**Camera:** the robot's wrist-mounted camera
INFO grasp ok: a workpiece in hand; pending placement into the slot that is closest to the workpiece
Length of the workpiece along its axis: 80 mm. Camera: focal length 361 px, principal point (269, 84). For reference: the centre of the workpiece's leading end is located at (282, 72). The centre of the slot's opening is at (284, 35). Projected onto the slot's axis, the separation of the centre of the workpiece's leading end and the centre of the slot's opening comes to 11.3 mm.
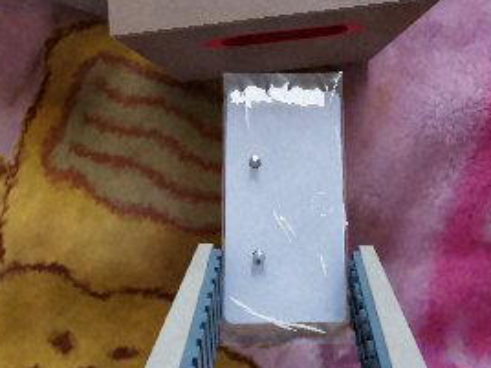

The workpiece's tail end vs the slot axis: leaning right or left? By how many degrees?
7° left

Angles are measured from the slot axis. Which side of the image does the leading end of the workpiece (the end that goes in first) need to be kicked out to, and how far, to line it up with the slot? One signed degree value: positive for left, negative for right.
7°

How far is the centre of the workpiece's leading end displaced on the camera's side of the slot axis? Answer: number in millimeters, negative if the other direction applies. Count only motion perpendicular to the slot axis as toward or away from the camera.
-1.7

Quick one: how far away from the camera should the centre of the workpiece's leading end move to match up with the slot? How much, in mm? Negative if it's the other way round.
-1.7

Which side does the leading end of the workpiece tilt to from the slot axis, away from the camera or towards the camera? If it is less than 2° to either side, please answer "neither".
neither

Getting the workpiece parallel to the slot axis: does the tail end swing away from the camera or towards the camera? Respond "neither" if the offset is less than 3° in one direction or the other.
neither

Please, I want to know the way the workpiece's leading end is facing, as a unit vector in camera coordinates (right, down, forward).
[0.00, -0.99, 0.14]

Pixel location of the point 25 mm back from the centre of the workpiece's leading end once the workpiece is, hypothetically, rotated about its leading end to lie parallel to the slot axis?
(293, 150)

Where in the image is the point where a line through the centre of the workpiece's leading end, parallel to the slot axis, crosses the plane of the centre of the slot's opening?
(278, 38)
